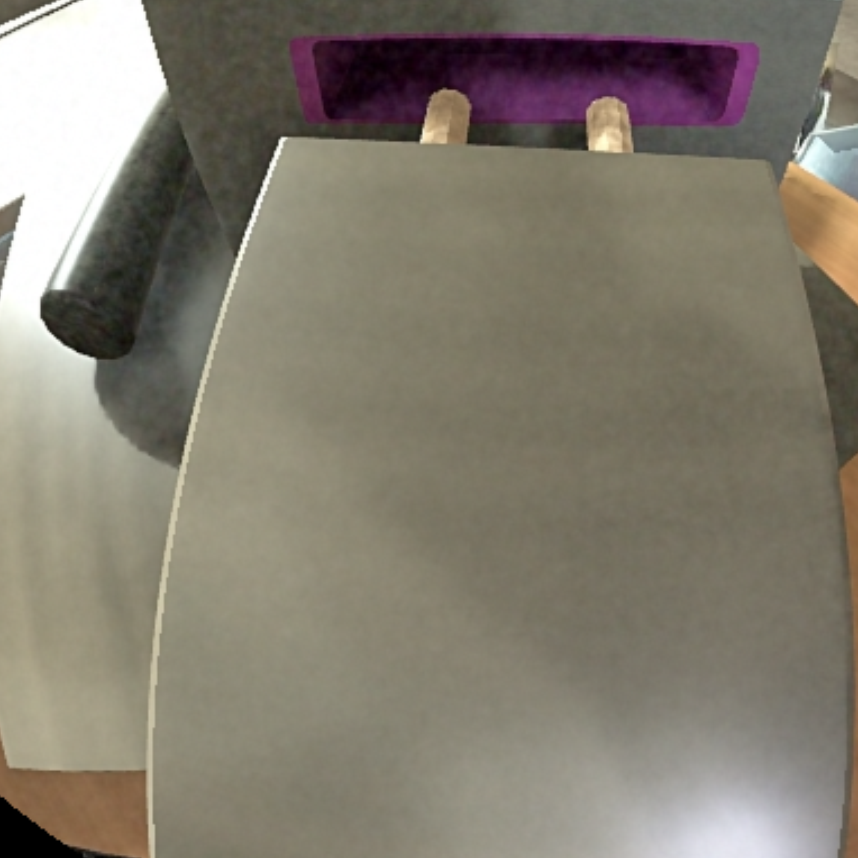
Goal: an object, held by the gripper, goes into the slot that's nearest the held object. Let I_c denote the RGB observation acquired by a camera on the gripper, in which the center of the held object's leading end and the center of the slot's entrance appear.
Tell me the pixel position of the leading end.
[528, 105]
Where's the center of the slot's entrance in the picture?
[528, 80]
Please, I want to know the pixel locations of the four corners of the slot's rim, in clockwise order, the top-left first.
[310, 41], [741, 47], [721, 122], [325, 120]
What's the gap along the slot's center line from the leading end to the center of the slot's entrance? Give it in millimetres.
6.8 mm
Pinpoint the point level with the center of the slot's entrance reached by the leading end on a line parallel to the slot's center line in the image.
[527, 80]
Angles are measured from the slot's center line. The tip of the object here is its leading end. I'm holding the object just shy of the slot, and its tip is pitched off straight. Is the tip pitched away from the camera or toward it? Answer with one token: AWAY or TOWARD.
TOWARD
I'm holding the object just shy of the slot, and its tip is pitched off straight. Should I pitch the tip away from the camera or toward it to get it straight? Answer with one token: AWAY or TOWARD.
AWAY
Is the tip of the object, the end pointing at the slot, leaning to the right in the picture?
Yes
